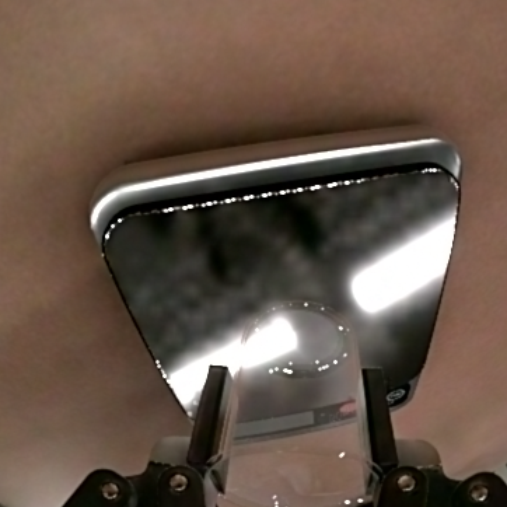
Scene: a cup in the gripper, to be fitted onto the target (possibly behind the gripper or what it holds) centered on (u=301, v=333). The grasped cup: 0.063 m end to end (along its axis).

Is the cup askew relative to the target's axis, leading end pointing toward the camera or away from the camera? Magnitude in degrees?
Away, 7.2°

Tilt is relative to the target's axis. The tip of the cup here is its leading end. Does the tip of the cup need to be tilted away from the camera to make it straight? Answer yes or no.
no

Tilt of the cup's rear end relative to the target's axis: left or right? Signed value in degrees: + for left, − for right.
+12.2

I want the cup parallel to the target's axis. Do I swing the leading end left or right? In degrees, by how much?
Left, 12.2°

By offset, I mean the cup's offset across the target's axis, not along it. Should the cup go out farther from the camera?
Yes

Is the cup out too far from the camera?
No
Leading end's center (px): (299, 338)
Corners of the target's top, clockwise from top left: (86, 218), (468, 160), (421, 381), (193, 428)
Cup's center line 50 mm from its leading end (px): (294, 452)
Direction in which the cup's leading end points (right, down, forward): [0.01, -0.40, 0.92]
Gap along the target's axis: 15.8 mm
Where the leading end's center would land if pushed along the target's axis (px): (292, 310)
